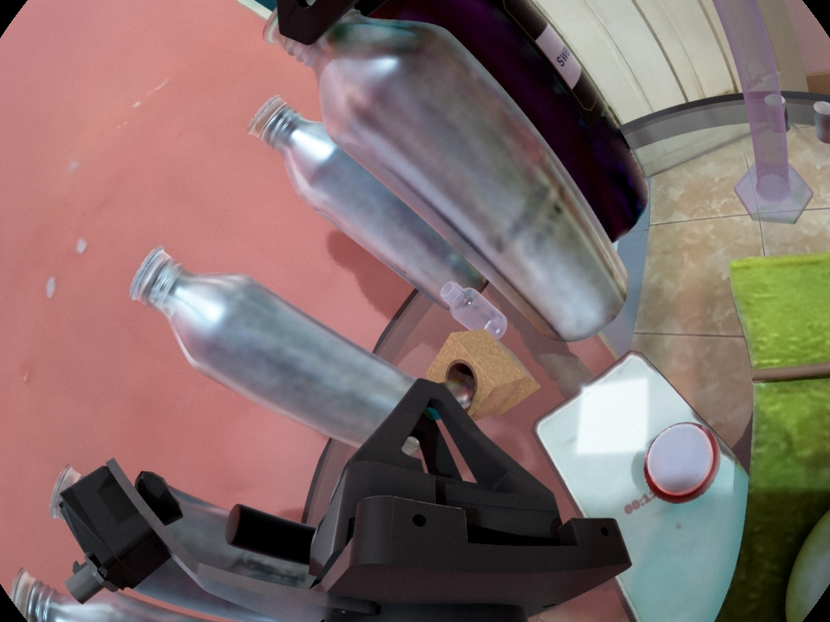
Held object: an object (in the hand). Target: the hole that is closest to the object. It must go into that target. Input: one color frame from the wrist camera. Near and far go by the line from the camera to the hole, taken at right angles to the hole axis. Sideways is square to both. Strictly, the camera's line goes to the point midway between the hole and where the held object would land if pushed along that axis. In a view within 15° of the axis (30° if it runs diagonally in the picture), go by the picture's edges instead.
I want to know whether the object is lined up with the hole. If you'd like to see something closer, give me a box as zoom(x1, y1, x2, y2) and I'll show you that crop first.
zoom(410, 350, 510, 450)
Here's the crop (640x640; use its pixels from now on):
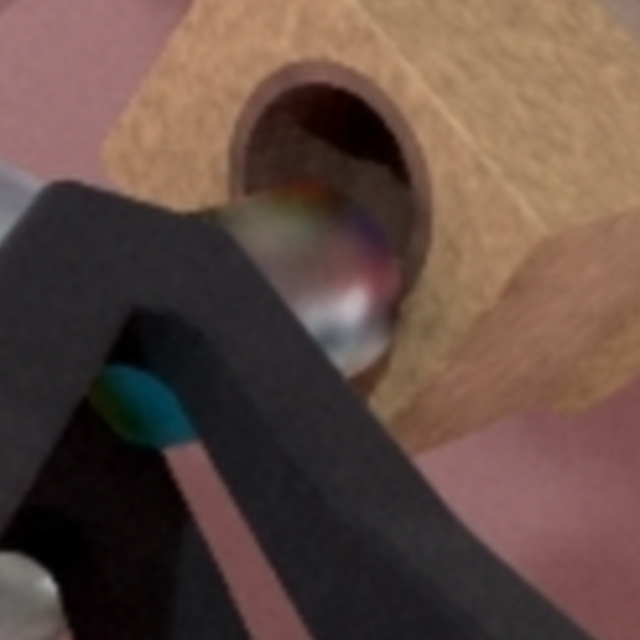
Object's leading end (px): (313,282)
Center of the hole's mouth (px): (325,194)
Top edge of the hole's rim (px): (295,85)
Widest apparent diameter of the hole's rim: 226 px
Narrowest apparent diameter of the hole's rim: 166 px
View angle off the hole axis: 44 degrees
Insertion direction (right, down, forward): [0.76, -0.03, 0.65]
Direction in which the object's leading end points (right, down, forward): [0.67, -0.02, 0.74]
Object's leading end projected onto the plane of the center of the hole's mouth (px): (339,274)
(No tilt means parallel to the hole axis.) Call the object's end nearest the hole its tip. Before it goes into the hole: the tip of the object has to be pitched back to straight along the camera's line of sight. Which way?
Toward the lens
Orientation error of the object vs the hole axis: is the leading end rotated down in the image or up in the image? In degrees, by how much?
Up, 2 degrees
